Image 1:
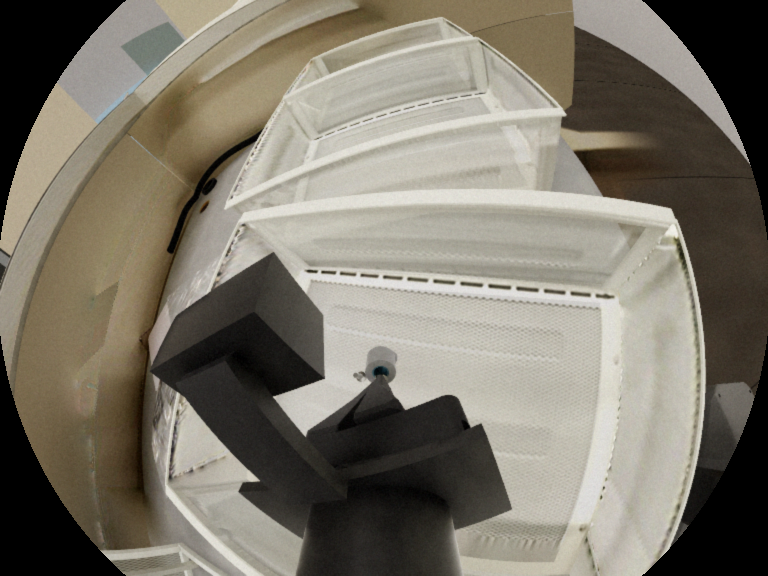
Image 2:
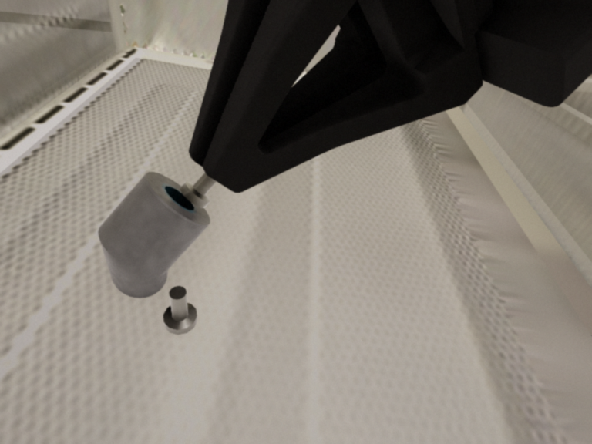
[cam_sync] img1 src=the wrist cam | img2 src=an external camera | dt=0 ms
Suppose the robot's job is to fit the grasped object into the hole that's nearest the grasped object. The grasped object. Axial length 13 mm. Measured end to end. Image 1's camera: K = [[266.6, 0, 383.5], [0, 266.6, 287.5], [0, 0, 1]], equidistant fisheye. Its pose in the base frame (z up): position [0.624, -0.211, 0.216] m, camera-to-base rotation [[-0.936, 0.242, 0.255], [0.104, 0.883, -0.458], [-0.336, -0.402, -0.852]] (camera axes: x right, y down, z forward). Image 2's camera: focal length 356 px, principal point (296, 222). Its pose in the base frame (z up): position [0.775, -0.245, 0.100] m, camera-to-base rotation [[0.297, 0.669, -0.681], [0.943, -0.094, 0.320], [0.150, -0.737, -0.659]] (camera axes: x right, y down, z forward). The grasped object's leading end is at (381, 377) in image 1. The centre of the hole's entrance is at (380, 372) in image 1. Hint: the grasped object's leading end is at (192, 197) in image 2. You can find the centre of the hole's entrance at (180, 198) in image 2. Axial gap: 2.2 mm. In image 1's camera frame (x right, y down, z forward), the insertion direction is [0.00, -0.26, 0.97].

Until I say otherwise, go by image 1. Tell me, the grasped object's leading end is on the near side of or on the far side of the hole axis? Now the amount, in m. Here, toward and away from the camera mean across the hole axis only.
0.0027 m to the far side
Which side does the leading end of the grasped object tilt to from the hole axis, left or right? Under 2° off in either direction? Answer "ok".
ok
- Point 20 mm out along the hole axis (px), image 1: (380, 389)
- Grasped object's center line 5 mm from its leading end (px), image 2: (203, 185)
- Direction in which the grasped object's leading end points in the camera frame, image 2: [-0.68, 0.72, 0.14]
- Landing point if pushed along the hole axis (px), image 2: (187, 203)
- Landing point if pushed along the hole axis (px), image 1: (381, 375)
